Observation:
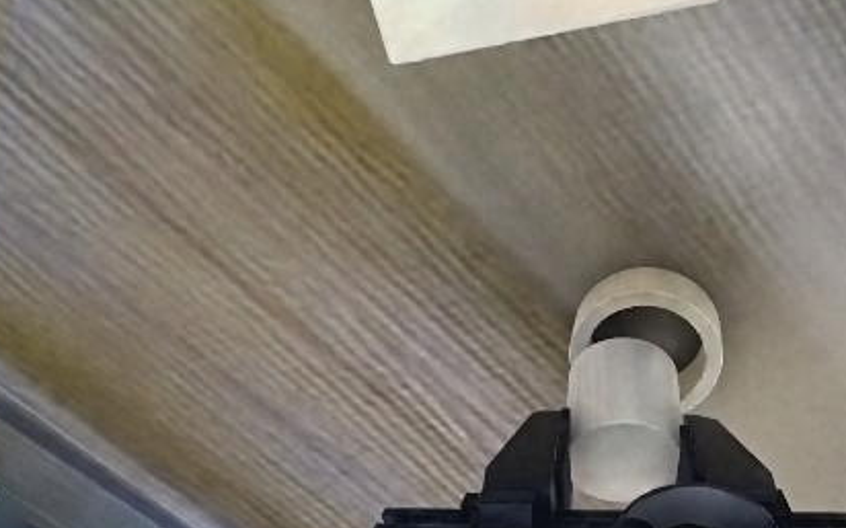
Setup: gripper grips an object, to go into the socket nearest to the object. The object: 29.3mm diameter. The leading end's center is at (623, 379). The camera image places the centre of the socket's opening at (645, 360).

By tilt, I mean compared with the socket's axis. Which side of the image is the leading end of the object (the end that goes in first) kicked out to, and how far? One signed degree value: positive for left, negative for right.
5°
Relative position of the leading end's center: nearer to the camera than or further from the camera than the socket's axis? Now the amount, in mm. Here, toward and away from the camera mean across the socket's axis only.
3.9 mm further
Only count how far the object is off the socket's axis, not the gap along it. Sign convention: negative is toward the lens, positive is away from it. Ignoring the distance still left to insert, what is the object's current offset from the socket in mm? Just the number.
3.9
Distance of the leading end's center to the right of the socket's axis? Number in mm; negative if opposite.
-5.5
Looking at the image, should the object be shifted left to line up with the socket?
No
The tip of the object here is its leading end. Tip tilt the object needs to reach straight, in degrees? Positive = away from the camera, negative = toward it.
+9°
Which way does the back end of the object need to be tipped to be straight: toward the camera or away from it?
The back end needs to be tipped toward the camera.
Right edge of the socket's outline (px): (705, 365)
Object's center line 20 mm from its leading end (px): (623, 432)
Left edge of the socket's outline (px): (584, 354)
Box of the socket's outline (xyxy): [585, 306, 705, 409]
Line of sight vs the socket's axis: 32°
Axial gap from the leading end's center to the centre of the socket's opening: 4.5 mm
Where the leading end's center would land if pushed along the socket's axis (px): (624, 370)
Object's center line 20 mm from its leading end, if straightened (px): (618, 423)
